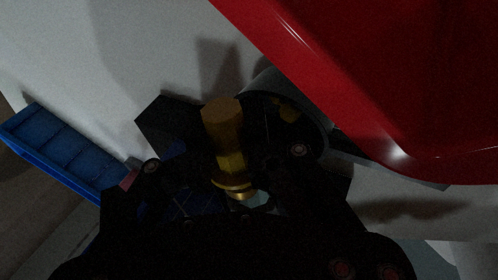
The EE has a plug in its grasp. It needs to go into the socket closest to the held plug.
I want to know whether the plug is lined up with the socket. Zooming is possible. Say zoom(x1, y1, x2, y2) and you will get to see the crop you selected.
zoom(140, 60, 330, 250)
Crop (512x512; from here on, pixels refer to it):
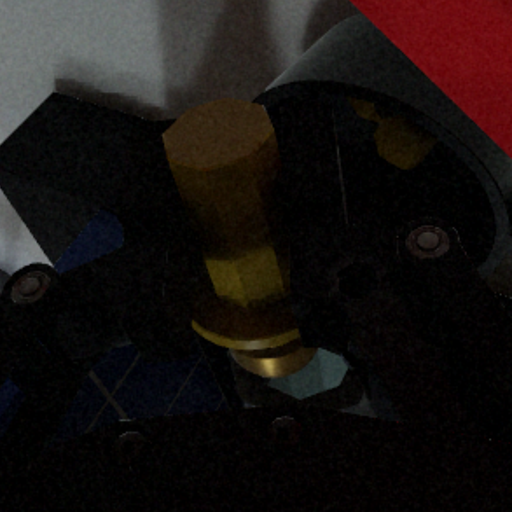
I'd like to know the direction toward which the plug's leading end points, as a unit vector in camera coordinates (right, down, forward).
[0.15, 0.70, 0.70]
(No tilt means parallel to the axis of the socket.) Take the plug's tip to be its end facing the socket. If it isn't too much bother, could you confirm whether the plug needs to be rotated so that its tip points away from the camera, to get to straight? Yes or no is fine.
Yes
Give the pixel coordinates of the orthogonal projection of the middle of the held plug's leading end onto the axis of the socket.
(300, 337)
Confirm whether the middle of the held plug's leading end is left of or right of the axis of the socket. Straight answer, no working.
left
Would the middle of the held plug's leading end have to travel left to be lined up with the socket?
no
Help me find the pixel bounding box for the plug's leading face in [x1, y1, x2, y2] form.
[238, 311, 320, 381]
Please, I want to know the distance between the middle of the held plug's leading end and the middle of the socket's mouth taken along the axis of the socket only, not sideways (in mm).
3.9 mm
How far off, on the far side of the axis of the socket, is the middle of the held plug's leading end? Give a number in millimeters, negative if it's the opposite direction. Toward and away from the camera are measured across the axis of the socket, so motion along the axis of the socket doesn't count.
-0.4
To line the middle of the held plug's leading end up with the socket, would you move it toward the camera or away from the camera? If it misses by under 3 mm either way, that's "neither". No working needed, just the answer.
neither
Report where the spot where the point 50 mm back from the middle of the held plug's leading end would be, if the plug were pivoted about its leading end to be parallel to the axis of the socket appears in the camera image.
(229, 167)
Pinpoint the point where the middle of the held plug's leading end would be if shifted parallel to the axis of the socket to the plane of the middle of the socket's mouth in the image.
(281, 354)
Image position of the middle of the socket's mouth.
(303, 347)
